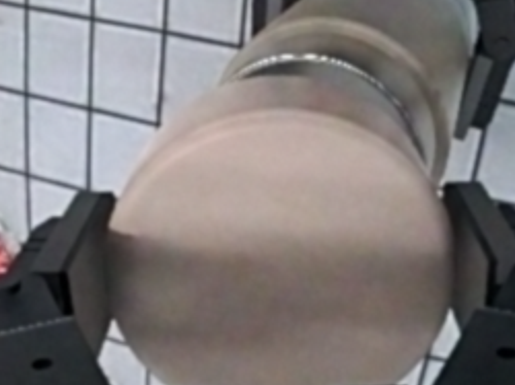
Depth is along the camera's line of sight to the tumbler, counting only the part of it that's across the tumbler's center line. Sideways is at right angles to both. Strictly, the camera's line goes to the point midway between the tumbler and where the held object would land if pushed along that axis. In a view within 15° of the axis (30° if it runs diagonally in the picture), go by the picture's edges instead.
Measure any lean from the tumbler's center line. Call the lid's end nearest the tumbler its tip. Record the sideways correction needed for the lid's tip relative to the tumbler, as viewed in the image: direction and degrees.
Right, 12°
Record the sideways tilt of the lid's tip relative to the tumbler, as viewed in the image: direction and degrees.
Left, 12°
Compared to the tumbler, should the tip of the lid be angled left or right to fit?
Right.
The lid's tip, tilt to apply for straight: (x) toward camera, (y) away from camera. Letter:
x
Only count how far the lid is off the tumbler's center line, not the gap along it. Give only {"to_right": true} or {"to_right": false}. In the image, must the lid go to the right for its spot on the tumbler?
{"to_right": false}
